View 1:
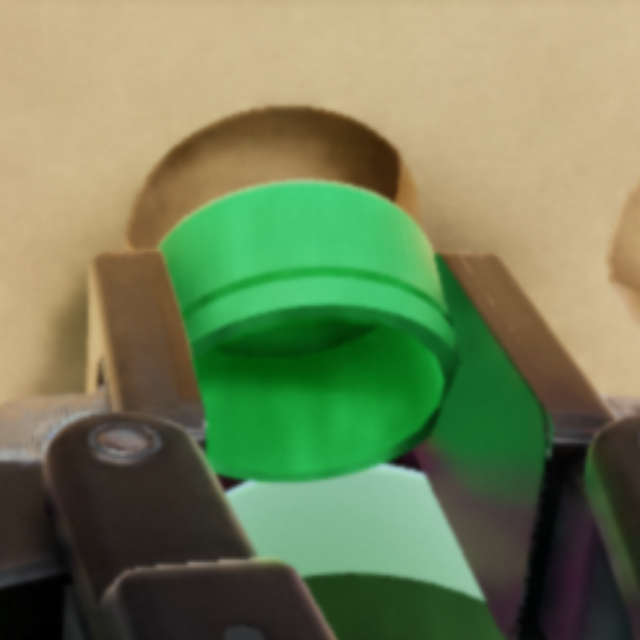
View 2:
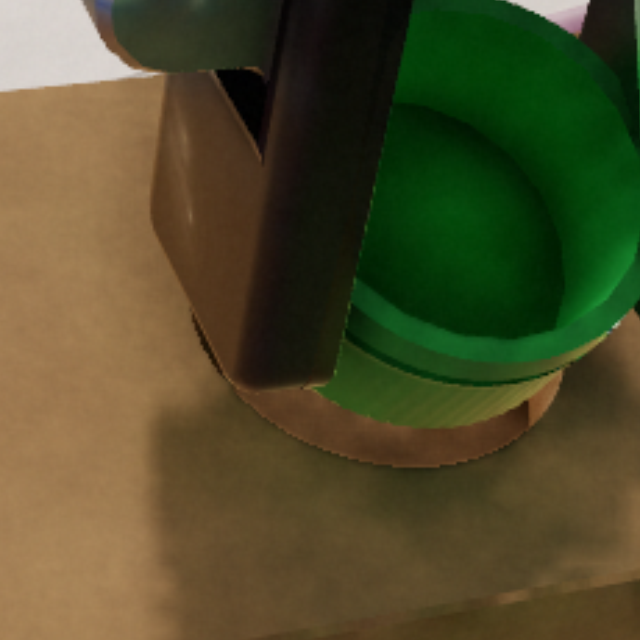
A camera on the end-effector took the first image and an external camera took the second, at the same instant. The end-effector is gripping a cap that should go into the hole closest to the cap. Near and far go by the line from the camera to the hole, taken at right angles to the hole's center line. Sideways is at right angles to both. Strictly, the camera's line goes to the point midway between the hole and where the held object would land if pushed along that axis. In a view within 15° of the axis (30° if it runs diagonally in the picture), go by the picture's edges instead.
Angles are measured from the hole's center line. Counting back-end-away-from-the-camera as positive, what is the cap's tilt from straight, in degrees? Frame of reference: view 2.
-14 degrees
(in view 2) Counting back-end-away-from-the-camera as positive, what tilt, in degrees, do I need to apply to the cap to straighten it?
14 degrees
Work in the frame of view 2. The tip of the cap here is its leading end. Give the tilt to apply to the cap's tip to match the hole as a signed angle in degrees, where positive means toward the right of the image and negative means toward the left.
+10°
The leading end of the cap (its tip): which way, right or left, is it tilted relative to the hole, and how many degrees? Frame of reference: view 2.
Left, 10°
